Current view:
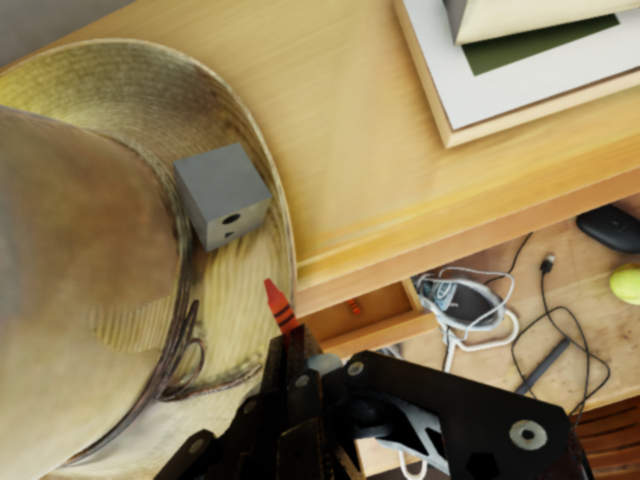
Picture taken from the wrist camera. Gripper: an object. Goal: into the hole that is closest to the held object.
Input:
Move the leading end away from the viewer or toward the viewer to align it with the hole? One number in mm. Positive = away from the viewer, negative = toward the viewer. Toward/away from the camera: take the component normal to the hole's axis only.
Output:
1
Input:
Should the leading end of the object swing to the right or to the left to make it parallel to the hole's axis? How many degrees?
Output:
4° left
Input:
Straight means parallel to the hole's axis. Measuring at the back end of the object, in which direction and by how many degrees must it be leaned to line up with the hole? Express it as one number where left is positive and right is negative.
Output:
-4°
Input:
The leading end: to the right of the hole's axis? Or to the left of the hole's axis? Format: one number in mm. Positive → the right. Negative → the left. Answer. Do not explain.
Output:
0
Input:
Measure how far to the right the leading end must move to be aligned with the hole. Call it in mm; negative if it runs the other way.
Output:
0
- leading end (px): (266, 278)
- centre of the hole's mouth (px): (231, 219)
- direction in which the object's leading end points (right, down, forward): [-0.46, -0.88, 0.11]
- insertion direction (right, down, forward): [-0.53, -0.83, 0.18]
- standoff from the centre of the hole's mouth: 35 mm
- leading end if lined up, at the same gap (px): (266, 278)
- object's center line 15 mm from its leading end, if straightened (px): (282, 306)
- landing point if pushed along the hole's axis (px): (231, 218)
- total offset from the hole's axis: 1 mm
